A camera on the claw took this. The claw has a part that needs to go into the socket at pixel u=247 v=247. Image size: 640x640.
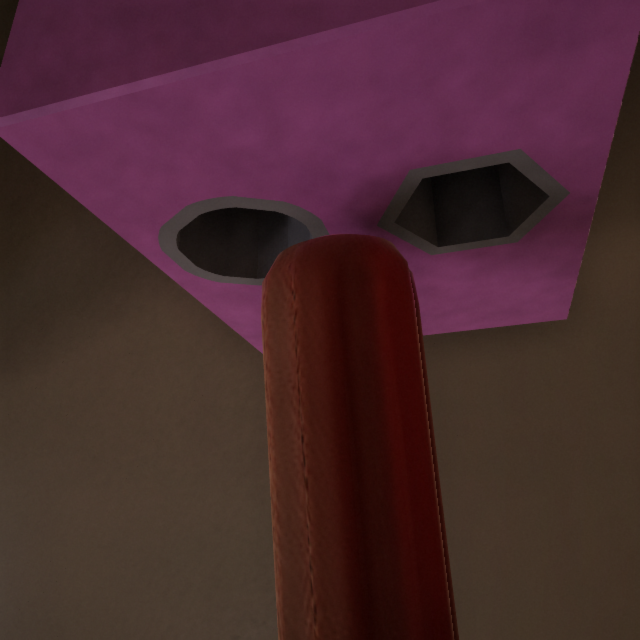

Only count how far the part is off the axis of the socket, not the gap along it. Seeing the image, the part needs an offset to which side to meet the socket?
The left
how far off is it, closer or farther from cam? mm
closer, 11 mm
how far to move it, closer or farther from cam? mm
farther, 11 mm
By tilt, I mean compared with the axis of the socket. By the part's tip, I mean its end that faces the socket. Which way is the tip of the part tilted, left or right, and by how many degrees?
Left, 4.4 degrees
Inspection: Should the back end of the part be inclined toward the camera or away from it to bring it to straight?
The back end should be inclined 9.2° toward the camera.
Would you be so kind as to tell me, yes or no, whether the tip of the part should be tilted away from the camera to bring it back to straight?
Yes
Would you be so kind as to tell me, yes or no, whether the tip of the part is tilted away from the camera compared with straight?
No
